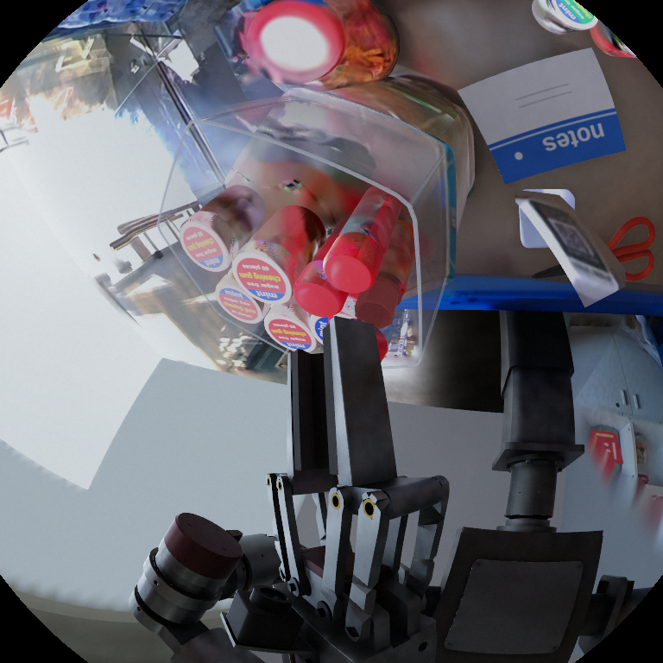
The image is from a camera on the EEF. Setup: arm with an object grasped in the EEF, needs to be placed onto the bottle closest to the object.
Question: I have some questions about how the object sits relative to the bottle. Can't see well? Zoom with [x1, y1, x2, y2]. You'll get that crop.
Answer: [340, 300, 440, 400]
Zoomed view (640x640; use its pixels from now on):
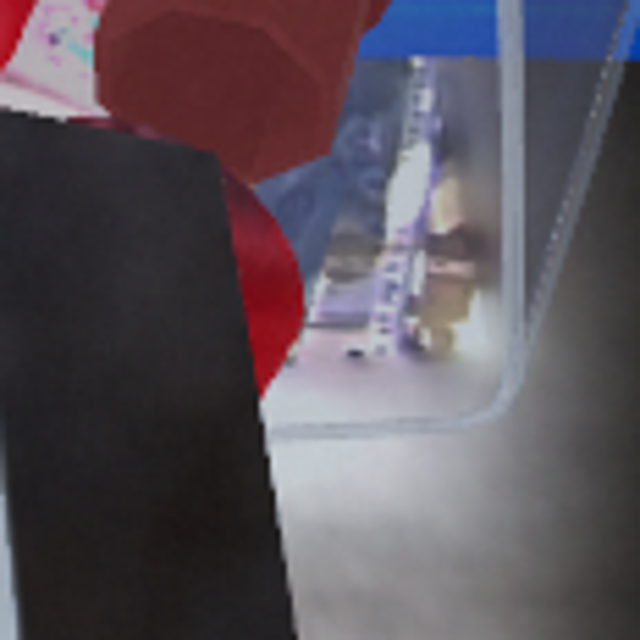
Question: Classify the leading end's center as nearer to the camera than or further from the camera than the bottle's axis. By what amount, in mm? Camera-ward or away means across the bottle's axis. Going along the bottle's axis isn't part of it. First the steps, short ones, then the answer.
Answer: Leading end at (146,254), bottle at (213,94)
Gap along the axis ≈ 17.1 mm
Pushed straight on, it lands at (198,105)
Its miss has a component of 15.3 px further from the camera
Scale that way ≈ 7.25 px/mm
Offset = 15.3 / 7.25 = 2.1 mm
Answer: 2.1 mm further
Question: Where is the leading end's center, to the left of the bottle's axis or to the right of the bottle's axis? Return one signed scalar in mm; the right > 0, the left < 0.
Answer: -0.9
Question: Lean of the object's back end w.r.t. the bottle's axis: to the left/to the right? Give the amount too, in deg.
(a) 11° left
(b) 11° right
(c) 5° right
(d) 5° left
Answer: a
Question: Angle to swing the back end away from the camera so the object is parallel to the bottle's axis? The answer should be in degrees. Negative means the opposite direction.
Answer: 7
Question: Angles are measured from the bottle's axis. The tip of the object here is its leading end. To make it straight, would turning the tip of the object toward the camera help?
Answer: Yes
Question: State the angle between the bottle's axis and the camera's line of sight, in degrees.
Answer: 50
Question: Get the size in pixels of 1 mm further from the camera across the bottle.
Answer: 7.3
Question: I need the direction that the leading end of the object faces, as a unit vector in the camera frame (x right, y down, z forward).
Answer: [0.50, -0.61, 0.61]
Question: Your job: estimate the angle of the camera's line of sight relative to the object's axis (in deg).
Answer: 50
